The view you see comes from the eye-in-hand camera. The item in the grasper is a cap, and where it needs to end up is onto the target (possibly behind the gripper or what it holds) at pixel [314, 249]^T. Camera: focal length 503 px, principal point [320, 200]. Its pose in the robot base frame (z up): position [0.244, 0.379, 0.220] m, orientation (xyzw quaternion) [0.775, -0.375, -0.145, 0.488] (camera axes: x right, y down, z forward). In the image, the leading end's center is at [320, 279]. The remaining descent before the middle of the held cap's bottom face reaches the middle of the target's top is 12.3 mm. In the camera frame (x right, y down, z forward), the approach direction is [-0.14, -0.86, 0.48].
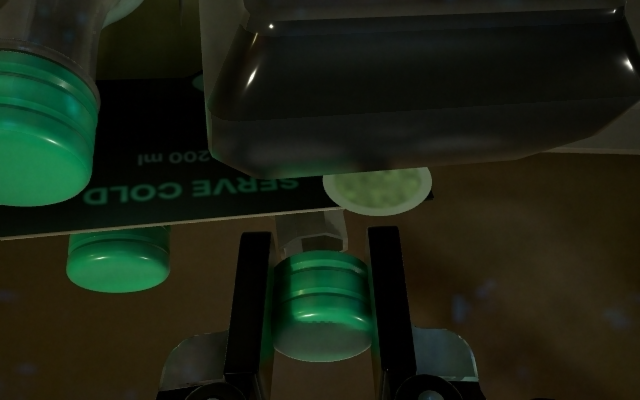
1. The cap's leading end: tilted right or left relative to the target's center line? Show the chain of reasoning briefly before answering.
Leading end at [320, 279]
10 mm back along its center line: [321, 315]
If it were straight, that would be at [326, 318]
The difference has a component of 4.5 px left
At about 4.2 px/mm, that's 4.5 / 4.2 = 1.1 mm
Its tail end leans asin(1.1 / 10) = 6° that way, so its leading end points right
Answer: Right

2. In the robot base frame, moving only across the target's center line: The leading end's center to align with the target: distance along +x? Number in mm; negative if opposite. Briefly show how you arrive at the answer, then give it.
Move right ≈ -0.6 mm, along [0.72, -0.69, 0.00]
Move to the far side ≈ 9.4 mm, along [-0.69, -0.72, 0.00]
x: -0.6 × 0.72 + 9.4 × -0.69 = -6.9 mm
Answer: -6.9

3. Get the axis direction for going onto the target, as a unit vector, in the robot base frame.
[0.00, 0.00, -1.00]

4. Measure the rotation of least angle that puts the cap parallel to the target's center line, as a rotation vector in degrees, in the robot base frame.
[13, -4, 0]

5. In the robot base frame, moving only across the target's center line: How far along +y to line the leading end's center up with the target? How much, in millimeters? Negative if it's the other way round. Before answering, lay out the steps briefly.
Move right ≈ -0.6 mm, along [0.72, -0.69, 0.00]
Move to the far side ≈ 9.4 mm, along [-0.69, -0.72, 0.00]
y: -0.6 × -0.69 + 9.4 × -0.72 = -6.4 mm
Answer: -6.4

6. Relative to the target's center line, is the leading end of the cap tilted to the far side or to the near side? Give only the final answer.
Far side

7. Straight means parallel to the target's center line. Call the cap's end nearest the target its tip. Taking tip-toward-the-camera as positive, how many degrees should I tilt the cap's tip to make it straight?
13 degrees

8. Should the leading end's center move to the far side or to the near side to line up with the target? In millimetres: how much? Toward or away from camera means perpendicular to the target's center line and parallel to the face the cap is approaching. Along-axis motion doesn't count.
Far side, 9.4 mm

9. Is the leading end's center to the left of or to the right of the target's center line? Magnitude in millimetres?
Right, 0.6 mm

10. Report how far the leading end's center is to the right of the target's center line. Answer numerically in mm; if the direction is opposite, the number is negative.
0.6

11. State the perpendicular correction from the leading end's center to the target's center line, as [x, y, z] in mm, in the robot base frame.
[-7.0, -6.3, 0.0]

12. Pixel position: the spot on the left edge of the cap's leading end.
[270, 282]

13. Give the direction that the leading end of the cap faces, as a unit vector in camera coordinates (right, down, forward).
[-0.02, -0.75, 0.66]

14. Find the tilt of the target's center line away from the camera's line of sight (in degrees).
67°

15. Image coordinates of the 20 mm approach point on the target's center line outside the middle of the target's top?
[324, 319]

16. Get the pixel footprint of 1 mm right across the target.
3.6

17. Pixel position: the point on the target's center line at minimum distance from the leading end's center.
[320, 291]

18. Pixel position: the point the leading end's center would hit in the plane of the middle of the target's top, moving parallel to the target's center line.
[314, 234]
